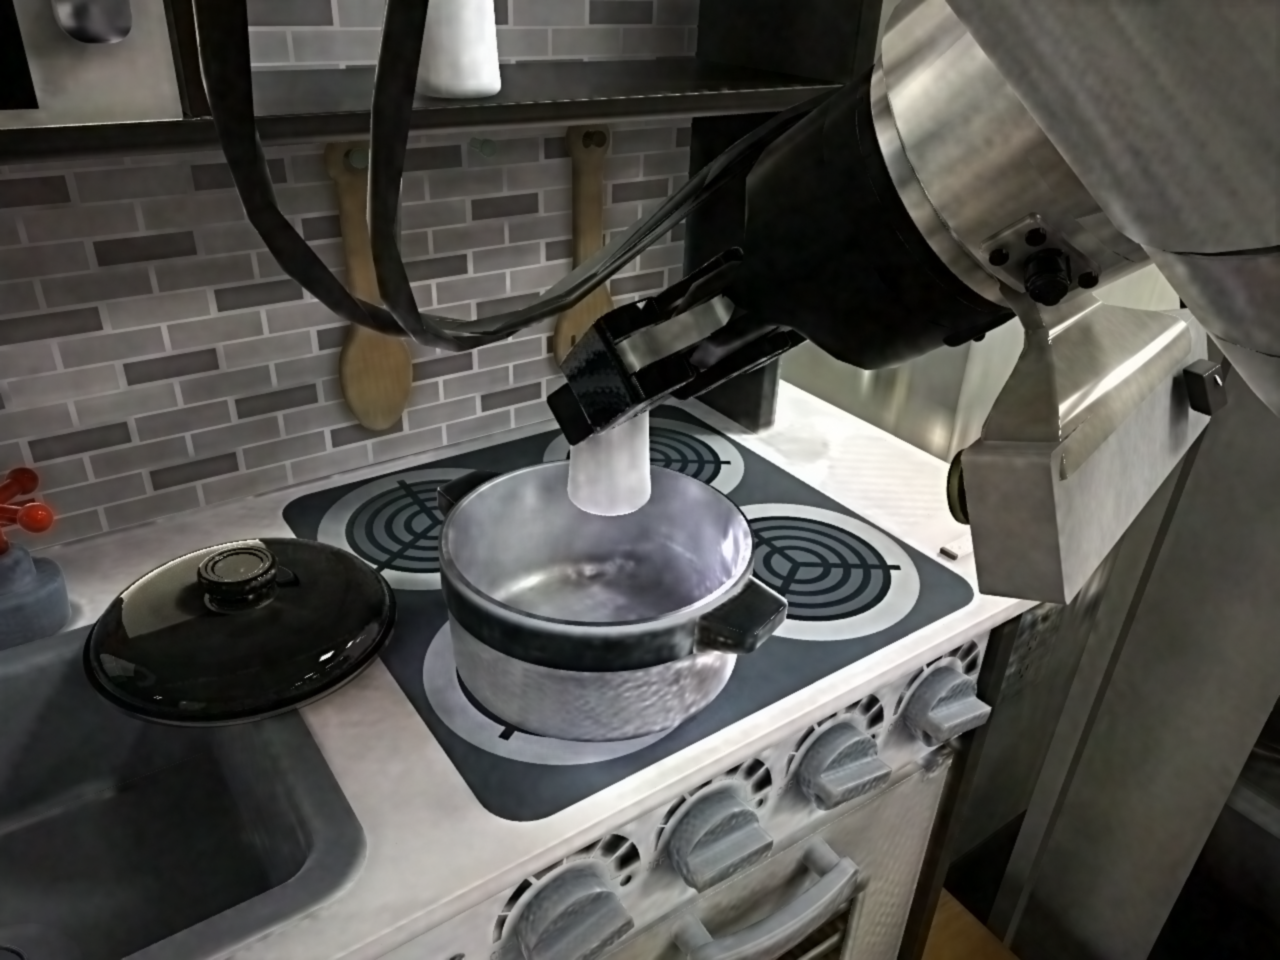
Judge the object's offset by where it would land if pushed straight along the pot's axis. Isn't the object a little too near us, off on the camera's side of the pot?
No
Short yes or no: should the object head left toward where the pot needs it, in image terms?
Yes
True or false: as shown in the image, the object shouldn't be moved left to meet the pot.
False
